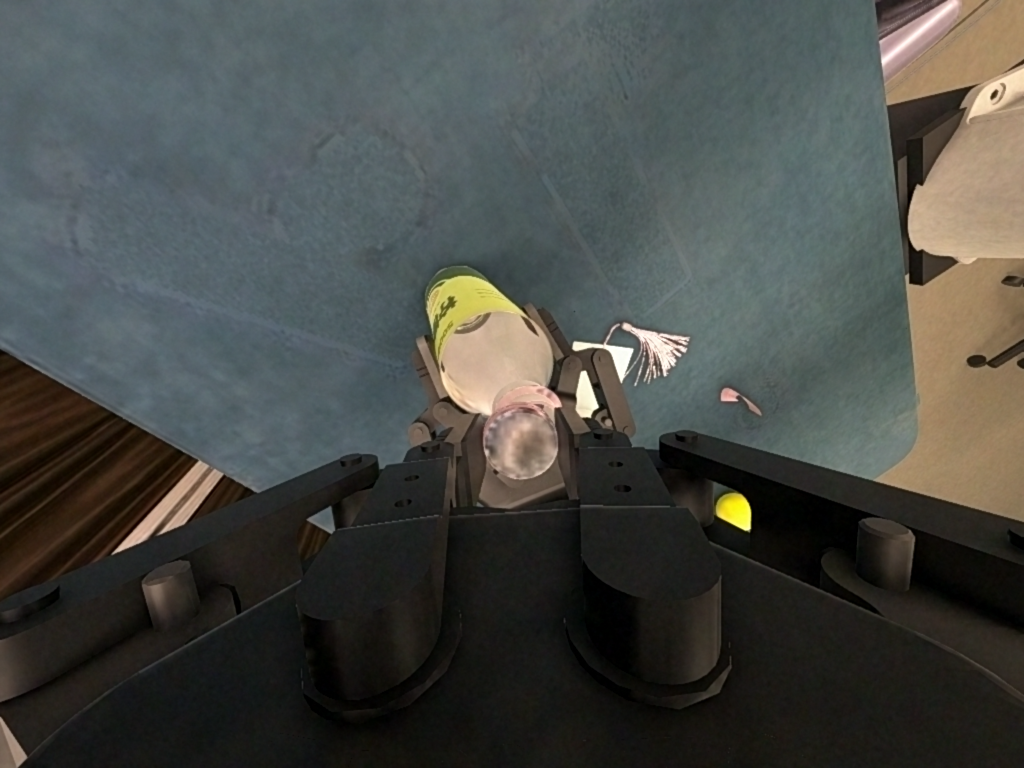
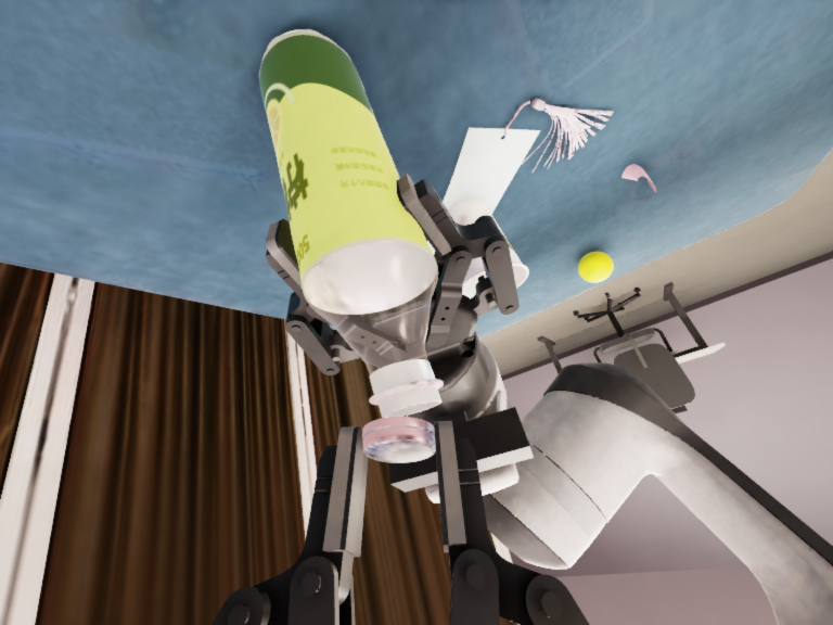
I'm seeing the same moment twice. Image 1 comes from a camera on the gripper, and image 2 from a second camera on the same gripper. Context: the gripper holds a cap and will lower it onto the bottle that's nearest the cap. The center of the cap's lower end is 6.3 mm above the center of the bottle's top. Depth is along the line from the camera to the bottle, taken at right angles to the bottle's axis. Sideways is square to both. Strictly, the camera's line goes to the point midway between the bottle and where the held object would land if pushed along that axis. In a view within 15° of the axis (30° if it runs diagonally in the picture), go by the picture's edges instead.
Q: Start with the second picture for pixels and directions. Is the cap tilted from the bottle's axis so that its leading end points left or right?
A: right

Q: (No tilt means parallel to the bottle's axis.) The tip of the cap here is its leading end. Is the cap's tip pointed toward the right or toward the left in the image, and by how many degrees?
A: Toward the right, 12°

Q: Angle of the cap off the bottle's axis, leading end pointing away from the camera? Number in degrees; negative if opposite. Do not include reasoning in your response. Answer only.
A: +16

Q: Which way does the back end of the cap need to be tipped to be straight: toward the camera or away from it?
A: The back end needs to be tipped away from the camera.
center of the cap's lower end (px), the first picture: x=519, y=437
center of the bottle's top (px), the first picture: x=532, y=427
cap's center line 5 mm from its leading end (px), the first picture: x=519, y=441
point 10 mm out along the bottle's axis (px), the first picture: x=539, y=441
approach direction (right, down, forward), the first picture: [-0.21, -0.42, 0.88]
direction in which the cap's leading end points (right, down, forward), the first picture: [0.02, -0.17, 0.98]
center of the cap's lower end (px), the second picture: x=399, y=430
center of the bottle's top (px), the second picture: x=412, y=410
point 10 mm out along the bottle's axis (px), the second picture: x=418, y=436
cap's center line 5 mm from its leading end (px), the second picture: x=398, y=444
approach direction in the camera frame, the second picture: [-0.25, -0.88, 0.40]
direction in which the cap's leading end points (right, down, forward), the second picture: [-0.03, -0.76, 0.65]
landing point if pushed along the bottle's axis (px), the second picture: x=395, y=414
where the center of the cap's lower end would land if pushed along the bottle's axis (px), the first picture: x=516, y=428

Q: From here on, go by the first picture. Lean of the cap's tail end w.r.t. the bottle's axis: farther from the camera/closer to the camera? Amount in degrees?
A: 20° closer

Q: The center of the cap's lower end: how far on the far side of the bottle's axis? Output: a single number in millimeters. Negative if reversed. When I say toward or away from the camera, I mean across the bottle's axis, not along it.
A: -3

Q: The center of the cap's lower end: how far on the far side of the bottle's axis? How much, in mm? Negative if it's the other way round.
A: -3
